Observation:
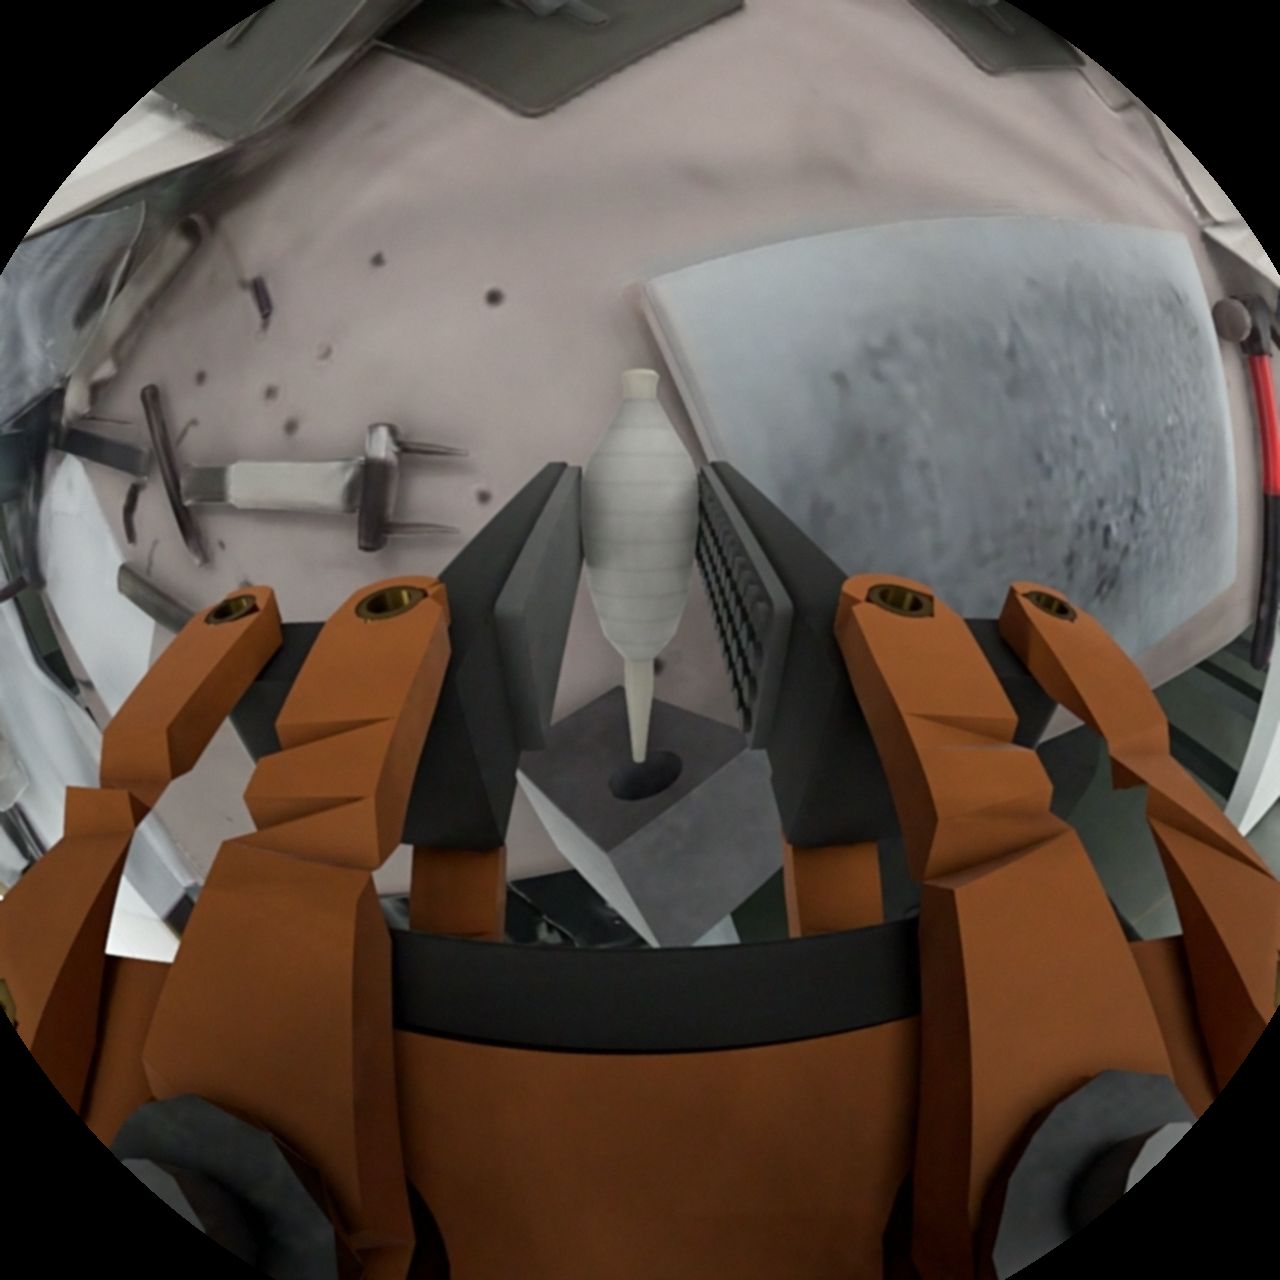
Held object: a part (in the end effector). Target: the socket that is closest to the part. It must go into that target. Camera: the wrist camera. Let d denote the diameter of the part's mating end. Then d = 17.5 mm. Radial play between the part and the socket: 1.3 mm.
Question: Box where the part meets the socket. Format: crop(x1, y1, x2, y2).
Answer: crop(390, 510, 830, 950)
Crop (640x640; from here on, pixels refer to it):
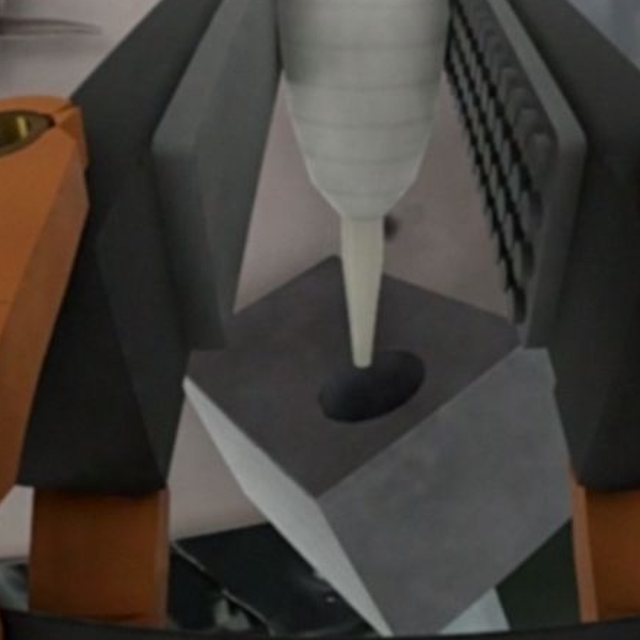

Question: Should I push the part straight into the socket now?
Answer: Not yet. Swing the part's back end 19° to the left and 5° away from the viewer, pivoting on its leading end. Then slide it straight in.

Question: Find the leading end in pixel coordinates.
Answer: (362, 362)

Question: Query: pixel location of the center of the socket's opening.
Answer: (371, 384)

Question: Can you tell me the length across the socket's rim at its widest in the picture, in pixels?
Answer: 114

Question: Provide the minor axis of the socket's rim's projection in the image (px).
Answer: 62

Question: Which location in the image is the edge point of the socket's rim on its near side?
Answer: (384, 415)

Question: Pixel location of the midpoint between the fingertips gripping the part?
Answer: (362, 2)

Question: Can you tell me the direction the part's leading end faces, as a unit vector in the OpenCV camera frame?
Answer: [0.00, 0.93, 0.36]

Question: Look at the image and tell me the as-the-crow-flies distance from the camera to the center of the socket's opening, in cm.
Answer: 13.0 cm

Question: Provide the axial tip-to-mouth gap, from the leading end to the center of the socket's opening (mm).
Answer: 4.4

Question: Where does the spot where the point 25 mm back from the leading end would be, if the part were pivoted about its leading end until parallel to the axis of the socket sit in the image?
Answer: (309, 237)

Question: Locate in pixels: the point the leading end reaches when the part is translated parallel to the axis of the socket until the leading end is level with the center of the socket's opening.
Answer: (370, 382)
